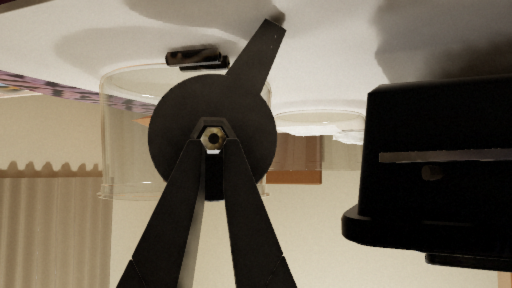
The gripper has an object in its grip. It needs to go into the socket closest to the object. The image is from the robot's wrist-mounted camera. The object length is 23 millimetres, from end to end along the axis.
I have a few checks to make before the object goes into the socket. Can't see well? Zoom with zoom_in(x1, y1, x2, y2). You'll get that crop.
zoom_in(160, 100, 260, 200)
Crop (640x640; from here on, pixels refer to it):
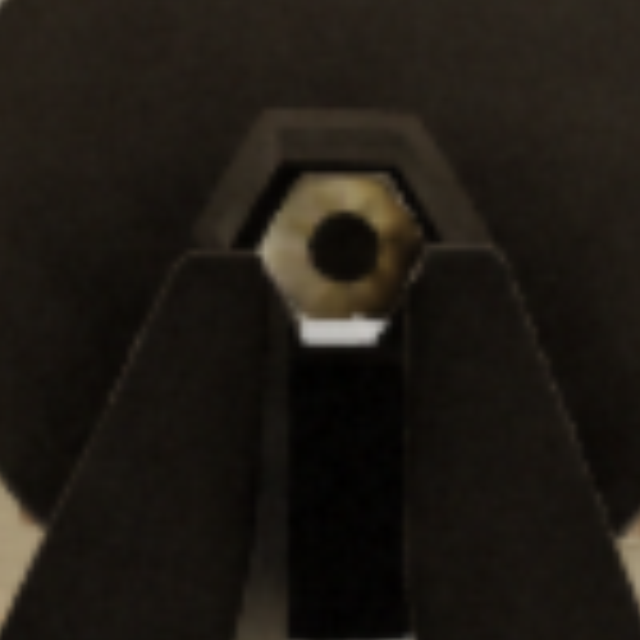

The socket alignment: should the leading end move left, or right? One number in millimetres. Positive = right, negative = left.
+0.3

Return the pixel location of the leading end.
(337, 282)

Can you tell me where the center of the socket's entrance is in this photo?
(343, 235)

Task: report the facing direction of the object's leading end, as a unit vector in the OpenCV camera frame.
[-0.12, 0.06, 0.99]

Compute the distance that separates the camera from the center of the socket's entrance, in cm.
12.5 cm

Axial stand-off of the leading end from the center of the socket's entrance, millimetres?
Unclear when looking along the axis: roughly 0 to 8 mm. A look from the side would help.

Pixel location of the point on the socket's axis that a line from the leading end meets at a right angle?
(344, 227)

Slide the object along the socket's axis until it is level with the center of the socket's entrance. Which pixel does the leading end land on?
(336, 288)

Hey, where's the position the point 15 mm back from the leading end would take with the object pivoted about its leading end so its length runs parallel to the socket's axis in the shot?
(341, 256)
